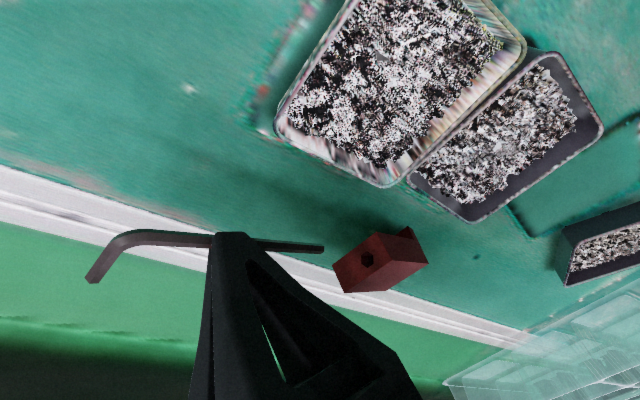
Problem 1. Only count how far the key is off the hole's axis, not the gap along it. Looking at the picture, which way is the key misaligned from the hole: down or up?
Up

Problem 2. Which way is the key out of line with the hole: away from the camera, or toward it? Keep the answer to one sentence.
It is out of line away from the camera.

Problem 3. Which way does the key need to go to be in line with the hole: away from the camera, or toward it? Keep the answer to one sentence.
It needs to go toward the camera.
